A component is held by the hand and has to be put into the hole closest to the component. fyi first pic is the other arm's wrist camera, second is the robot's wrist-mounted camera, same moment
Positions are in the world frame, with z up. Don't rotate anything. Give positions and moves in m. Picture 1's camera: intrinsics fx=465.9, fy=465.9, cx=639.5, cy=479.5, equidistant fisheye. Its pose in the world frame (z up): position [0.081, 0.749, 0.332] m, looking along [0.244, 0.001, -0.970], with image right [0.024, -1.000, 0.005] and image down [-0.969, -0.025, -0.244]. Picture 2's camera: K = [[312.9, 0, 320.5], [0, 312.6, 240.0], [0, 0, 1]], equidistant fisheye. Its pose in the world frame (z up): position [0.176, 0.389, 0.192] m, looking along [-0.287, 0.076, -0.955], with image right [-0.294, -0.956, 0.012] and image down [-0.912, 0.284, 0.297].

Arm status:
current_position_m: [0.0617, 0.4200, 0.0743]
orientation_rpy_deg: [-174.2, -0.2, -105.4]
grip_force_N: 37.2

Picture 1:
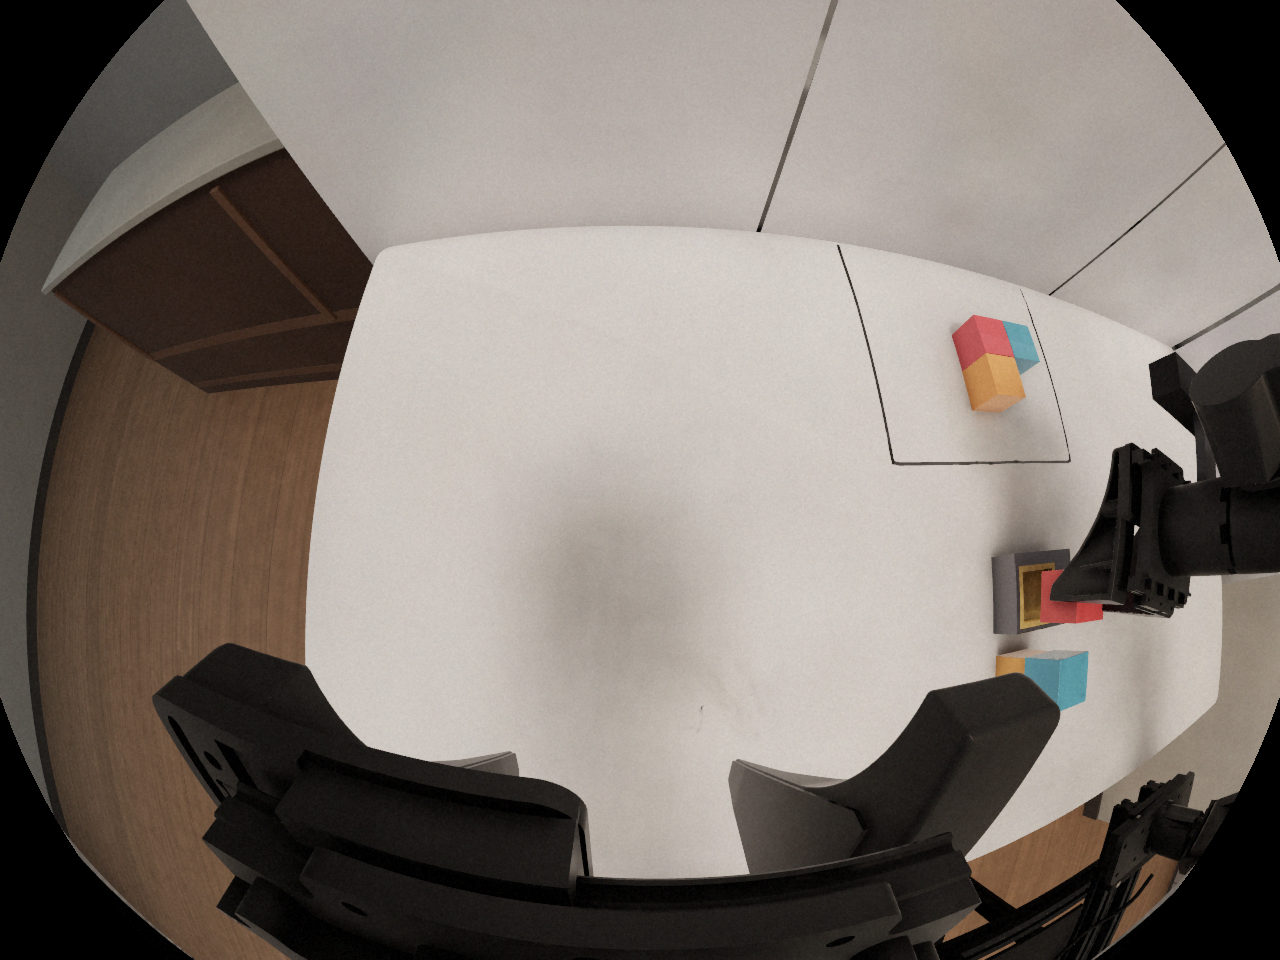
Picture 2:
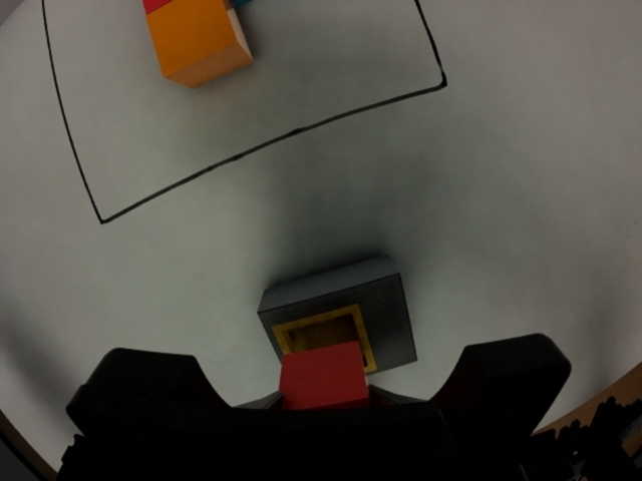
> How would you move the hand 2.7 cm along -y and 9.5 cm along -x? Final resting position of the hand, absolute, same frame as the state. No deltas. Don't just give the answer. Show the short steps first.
Now at [0.0617, 0.4200, 0.0743]
Move by [-0.0950, -0.0270, 0.0000]
x: 0.0617 - 0.0950 = -0.0333
y: 0.4200 - 0.0270 = 0.3930
z: 0.0743 + 0.0000 = 0.0743
Final answer: [-0.0333, 0.3930, 0.0743]
